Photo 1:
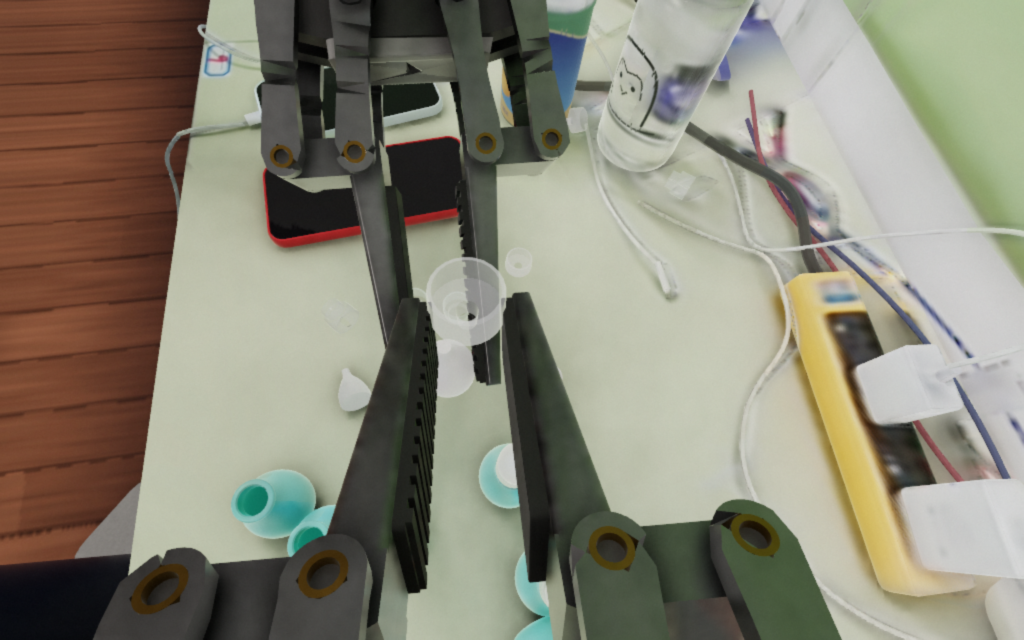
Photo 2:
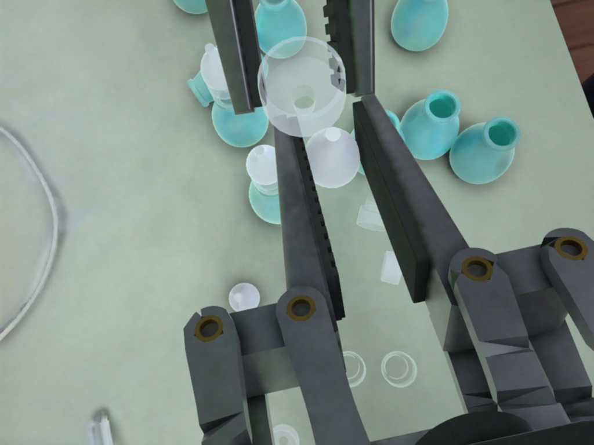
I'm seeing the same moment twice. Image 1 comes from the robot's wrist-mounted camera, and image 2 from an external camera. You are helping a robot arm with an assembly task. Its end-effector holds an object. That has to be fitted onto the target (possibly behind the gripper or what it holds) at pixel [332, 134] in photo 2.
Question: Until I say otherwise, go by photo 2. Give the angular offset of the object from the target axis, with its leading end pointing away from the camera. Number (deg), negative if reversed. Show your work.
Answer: If it were straight, the object would be seen about 25° from end-on
It's seen about 21° from end-on
Its top leans 25 - 21 = 4° nearer to the camera, so its leading end points further from the camera
Final answer: 4
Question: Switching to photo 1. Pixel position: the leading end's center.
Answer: x=467, y=321
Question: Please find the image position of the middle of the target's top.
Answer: x=443, y=346
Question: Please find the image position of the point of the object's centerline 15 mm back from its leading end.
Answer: x=466, y=293
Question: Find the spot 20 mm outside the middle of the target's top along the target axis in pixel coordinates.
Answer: x=439, y=321
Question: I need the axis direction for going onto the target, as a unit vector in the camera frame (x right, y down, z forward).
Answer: [-0.07, 0.39, 0.92]
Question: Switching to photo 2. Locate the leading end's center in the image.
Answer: x=304, y=106
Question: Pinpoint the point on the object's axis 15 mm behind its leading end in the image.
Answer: x=301, y=81
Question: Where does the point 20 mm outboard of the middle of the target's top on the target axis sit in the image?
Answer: x=334, y=104
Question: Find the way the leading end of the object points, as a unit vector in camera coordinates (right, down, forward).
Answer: [0.06, 0.12, 0.99]
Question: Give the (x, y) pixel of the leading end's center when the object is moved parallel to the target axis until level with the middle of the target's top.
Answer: x=307, y=136
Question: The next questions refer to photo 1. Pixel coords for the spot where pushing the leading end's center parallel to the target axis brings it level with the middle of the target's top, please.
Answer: x=468, y=347
